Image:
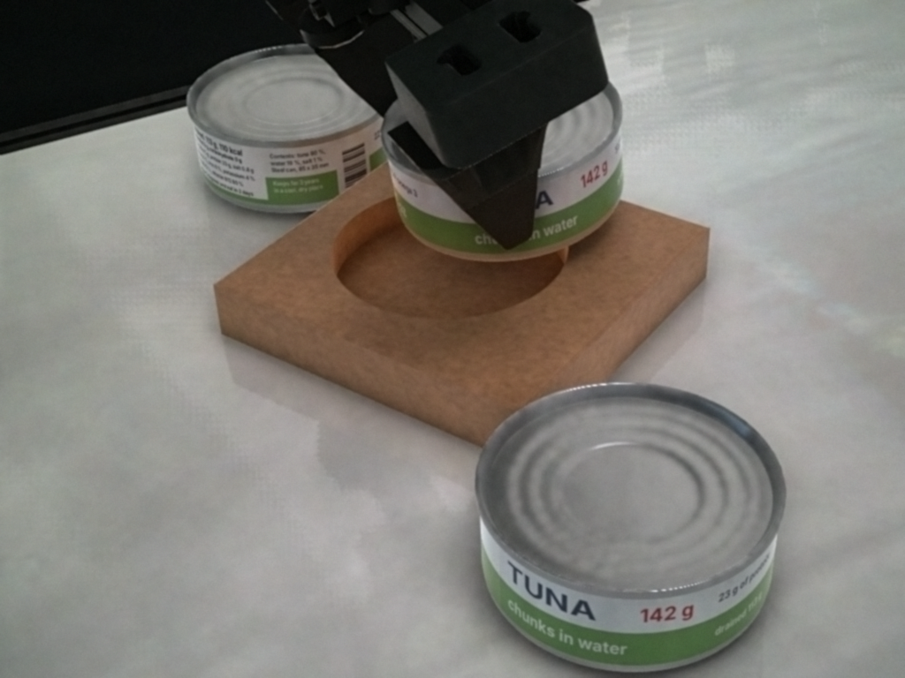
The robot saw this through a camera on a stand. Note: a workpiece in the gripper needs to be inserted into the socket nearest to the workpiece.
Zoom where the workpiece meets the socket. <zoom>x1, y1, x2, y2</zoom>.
<zoom>250, 20, 780, 550</zoom>
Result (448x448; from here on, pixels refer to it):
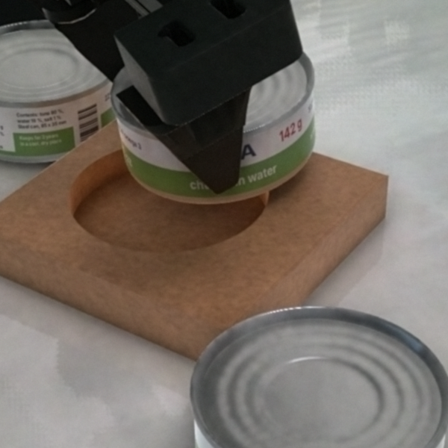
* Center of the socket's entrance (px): (168, 192)
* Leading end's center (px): (220, 149)
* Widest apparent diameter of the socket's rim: 200 px
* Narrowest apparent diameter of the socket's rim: 111 px
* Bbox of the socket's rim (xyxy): [69, 140, 268, 252]
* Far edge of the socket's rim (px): (168, 140)
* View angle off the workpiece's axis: 56°
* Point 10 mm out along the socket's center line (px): (167, 173)
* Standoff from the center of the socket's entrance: 6.8 mm
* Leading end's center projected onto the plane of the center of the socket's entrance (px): (220, 163)
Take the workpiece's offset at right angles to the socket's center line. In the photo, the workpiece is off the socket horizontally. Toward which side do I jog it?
The left side
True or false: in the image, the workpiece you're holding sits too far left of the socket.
False
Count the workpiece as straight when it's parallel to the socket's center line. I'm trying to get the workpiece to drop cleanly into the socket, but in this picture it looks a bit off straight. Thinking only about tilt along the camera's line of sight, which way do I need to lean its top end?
Away from the camera
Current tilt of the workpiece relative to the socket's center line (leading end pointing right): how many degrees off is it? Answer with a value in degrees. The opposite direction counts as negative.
+5
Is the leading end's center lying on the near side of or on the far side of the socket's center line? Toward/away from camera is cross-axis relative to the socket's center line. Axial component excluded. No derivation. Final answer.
Far side
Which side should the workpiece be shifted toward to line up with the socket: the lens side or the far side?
the lens side
